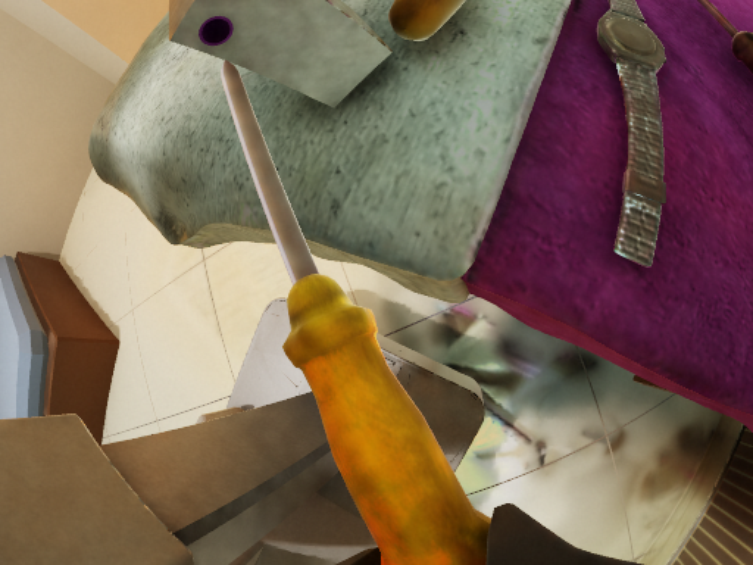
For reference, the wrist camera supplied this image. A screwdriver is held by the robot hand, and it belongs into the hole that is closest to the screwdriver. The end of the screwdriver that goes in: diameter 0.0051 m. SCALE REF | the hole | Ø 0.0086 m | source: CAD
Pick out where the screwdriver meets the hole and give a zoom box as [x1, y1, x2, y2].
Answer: [170, 0, 320, 150]
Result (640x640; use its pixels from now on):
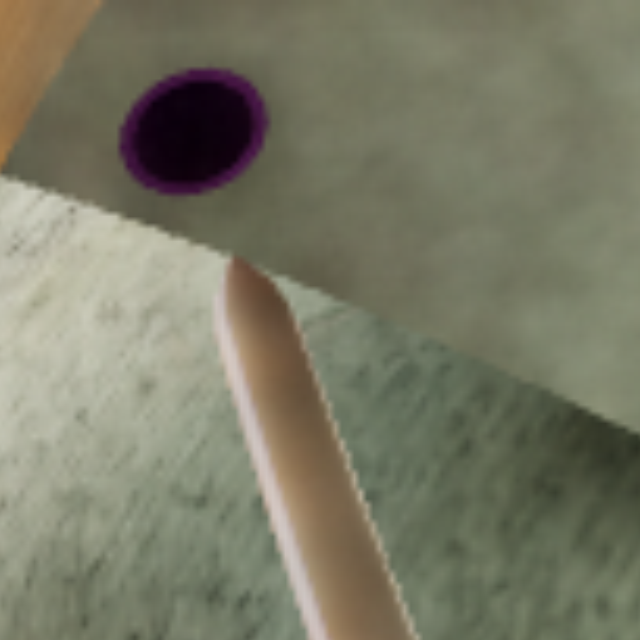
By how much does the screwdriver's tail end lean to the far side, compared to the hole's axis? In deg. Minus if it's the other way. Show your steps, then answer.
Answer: If it were straight, the screwdriver would be seen about 31° from end-on
It's seen about 32° from end-on
Its tail end leans 32 - 31 = 1° to the far side, so its leading end points to the near side
=> 1
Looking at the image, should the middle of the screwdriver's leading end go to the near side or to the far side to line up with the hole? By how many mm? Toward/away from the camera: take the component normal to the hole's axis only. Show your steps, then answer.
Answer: Leading end at [234, 262], hole at [194, 133]
Gap along the axis ≈ 11.9 mm
Pushed straight in, it lands at [213, 187]
Its miss has a component of 57.4 px to the far side
Scale that way ≈ 11.48 px/mm
Offset = 57.4 / 11.48 = 5.0 mm
=> near side, 5.0 mm
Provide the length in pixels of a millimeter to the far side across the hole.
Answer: 11.7
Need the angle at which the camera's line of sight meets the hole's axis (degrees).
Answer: 26°
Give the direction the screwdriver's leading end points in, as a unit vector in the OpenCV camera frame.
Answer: [-0.42, -0.87, 0.23]
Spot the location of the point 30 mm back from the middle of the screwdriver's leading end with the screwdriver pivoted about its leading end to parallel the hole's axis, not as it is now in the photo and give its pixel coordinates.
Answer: [318, 531]
